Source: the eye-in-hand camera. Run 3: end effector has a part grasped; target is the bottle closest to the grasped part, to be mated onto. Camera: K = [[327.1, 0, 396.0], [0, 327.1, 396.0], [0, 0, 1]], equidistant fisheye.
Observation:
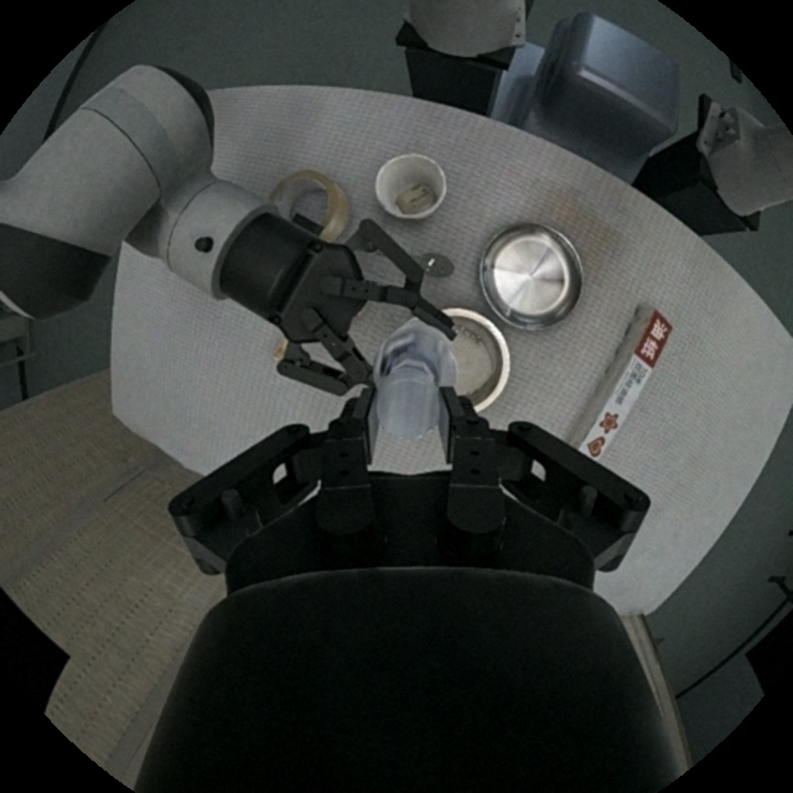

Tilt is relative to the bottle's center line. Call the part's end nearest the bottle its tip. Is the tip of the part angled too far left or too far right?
Too far left
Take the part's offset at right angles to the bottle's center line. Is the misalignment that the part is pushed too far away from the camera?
Yes
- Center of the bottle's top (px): (409, 386)
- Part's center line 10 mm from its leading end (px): (408, 405)
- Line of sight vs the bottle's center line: 17°
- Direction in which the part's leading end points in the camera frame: [0.02, -0.36, 0.93]
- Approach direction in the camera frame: [0.13, -0.31, 0.94]
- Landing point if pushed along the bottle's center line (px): (409, 391)
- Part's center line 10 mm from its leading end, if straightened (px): (405, 404)
